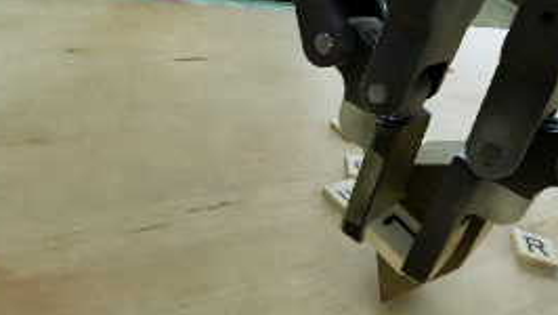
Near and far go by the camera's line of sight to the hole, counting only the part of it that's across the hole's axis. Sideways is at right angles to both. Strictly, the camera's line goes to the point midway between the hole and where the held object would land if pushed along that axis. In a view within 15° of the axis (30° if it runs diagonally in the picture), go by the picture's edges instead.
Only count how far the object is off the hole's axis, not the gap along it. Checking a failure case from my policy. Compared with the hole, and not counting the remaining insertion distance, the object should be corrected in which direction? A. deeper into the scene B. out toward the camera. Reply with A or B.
B
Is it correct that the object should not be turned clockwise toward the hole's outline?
Yes
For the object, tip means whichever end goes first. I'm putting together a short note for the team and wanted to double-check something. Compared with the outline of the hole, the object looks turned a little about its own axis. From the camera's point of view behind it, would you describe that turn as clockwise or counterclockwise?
Clockwise
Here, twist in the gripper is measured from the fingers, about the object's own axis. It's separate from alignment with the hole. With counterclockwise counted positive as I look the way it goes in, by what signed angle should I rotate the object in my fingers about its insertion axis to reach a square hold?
14.2°
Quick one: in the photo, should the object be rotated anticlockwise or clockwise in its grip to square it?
It should be rotated anticlockwise in its grip.
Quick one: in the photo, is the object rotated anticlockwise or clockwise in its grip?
It's rotated clockwise in its grip.
